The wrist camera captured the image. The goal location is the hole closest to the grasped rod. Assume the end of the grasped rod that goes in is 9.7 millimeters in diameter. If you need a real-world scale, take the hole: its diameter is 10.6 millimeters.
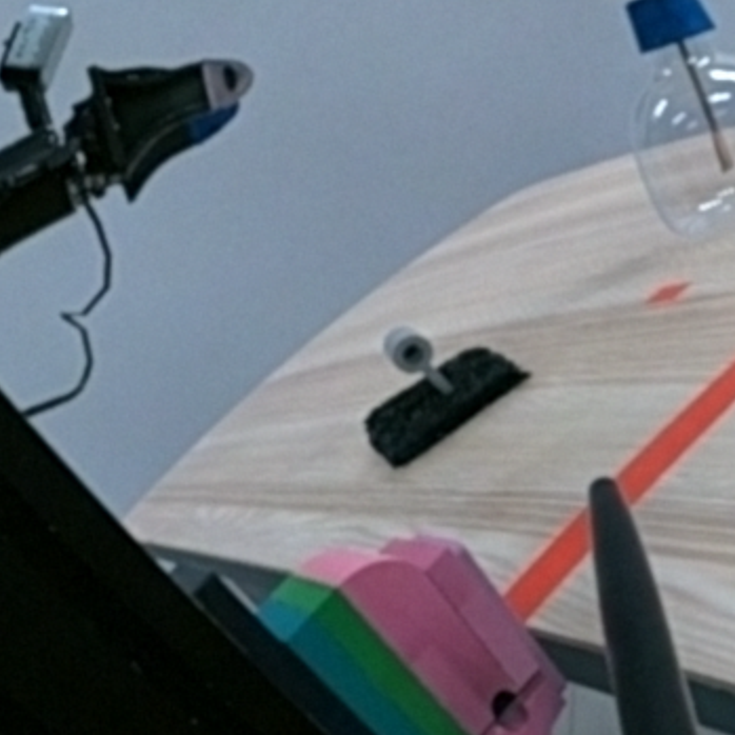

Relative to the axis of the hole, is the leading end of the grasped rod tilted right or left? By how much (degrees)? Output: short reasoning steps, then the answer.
Leading end at (603, 486)
50 mm back along its center line: (630, 609)
If it were straight, that would be at (701, 571)
The difference has a component of 68.3 px left
At about 5.22 px/mm, that's 68.3 / 5.22 = 13.1 mm
Its tail end leans asin(13.1 / 50) = 15° that way, so its leading end points right
Final answer: right, 15°

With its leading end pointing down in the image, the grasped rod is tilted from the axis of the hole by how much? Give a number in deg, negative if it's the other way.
-7

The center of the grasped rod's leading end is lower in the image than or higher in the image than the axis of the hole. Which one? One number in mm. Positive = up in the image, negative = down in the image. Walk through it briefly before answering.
Leading end at (603, 486), hole at (413, 354)
Gap along the axis ≈ 242.8 mm
Pushed straight in, it lands at (420, 340)
Its miss has a component of 12.7 px up in the image
Scale that way ≈ 2.0 px/mm
Offset = 12.7 / 2.0 = 6.4 mm
Final answer: 6.4

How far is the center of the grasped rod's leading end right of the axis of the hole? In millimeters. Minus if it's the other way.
4.3
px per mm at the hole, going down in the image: 2.0
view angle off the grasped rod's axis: 27°
